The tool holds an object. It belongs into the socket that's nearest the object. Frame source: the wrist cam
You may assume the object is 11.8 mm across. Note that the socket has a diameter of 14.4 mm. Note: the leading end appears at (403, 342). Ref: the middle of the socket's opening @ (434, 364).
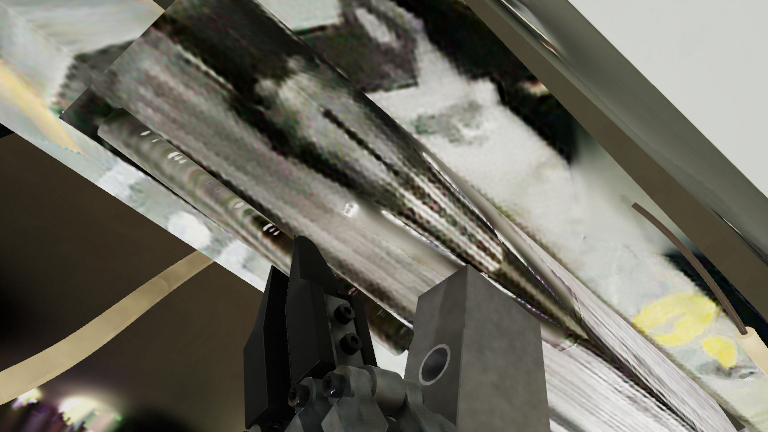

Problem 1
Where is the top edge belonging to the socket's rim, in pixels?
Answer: (444, 347)

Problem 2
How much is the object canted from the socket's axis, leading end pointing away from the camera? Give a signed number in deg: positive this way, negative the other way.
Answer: -3

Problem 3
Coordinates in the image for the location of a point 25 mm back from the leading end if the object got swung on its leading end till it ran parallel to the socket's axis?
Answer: (353, 306)

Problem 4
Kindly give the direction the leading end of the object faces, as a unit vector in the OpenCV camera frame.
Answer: [0.76, 0.62, 0.20]

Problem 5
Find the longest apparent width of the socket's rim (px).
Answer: 39

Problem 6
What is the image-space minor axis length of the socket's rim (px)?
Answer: 20

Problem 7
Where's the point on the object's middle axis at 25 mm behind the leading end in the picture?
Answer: (353, 304)

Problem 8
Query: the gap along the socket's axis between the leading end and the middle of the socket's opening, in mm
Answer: 14

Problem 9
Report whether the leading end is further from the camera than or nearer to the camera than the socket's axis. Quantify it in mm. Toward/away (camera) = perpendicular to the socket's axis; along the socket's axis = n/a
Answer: 3 mm further

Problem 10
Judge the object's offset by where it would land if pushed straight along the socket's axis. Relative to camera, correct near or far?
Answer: Near

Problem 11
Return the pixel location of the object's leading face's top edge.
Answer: (412, 329)

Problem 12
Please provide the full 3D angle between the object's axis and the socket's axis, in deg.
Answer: 4
